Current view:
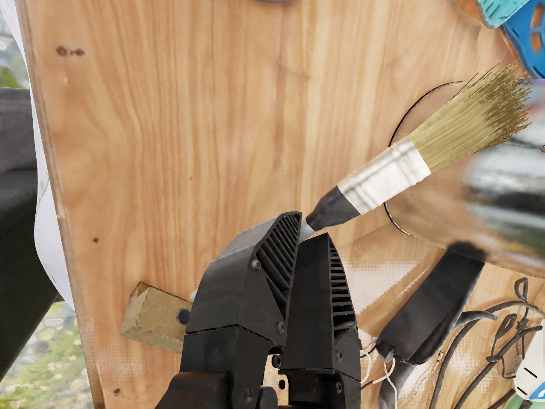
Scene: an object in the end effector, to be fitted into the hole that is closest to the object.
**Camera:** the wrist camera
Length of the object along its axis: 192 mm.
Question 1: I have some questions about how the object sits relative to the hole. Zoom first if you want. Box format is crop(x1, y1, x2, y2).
crop(130, 280, 230, 380)
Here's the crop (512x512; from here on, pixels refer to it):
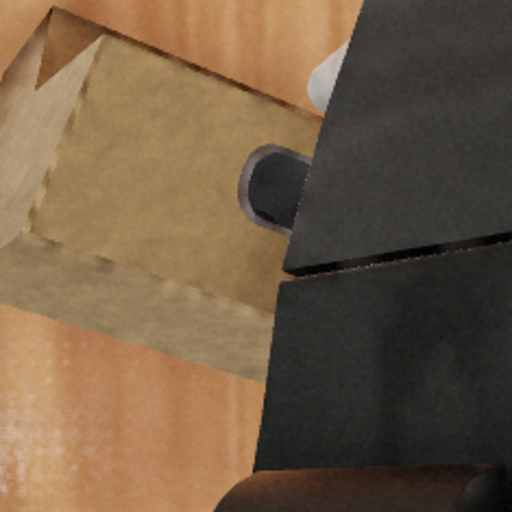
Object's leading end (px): [337, 94]
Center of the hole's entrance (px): [298, 195]
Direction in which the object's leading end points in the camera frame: [-0.74, 0.54, 0.39]
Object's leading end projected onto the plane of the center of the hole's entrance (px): [272, 137]
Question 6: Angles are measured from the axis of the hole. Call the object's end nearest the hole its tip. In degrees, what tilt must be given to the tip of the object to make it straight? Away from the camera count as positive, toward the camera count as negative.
+6°
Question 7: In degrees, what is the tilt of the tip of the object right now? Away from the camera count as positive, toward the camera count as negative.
-6°
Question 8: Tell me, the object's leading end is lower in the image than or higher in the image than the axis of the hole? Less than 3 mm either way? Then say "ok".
Higher
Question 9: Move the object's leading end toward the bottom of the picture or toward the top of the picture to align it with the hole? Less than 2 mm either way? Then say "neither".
Down
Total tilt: 7°
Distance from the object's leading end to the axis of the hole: 8 mm
